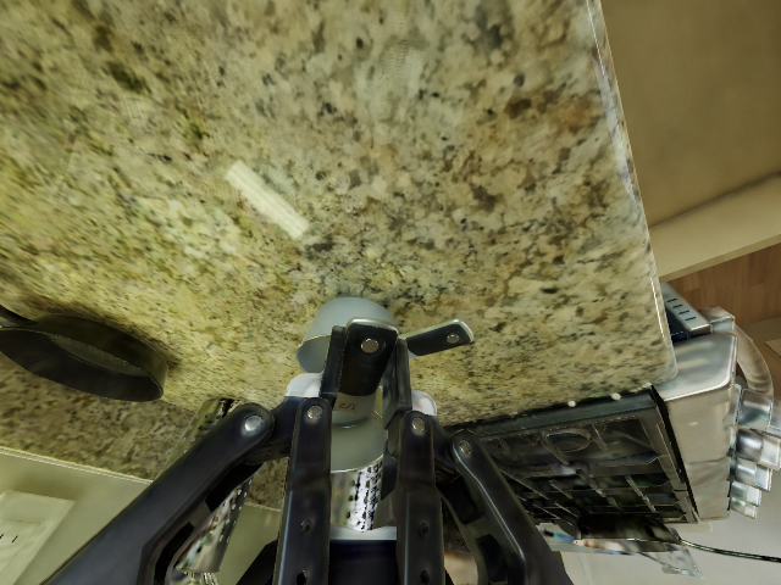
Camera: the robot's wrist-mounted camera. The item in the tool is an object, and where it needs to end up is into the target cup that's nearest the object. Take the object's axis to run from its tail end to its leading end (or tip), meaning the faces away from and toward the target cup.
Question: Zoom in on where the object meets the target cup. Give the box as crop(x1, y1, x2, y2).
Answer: crop(240, 260, 460, 480)
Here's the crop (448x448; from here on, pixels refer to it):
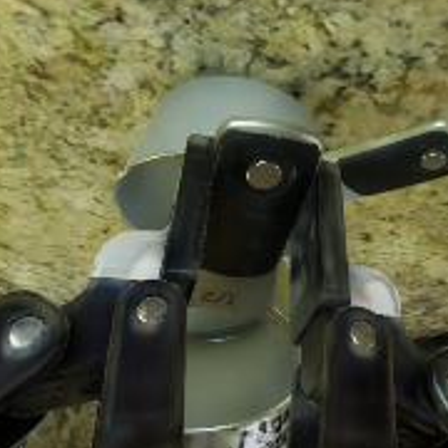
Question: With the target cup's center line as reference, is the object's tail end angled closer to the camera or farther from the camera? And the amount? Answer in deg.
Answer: 15 degrees closer
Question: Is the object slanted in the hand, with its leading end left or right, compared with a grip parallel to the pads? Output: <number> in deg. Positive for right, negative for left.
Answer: -1
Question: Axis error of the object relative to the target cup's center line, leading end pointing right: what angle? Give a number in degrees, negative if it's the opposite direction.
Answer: -6
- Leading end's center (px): (202, 284)
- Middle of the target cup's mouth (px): (218, 216)
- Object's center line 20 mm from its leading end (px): (197, 334)
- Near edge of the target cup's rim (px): (231, 157)
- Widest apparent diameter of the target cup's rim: 206 px
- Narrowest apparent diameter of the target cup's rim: 105 px
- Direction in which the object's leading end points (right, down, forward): [-0.08, -0.51, 0.86]
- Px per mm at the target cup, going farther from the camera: 1.2
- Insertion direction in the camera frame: [0.08, -0.69, 0.72]
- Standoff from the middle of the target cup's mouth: 28.1 mm
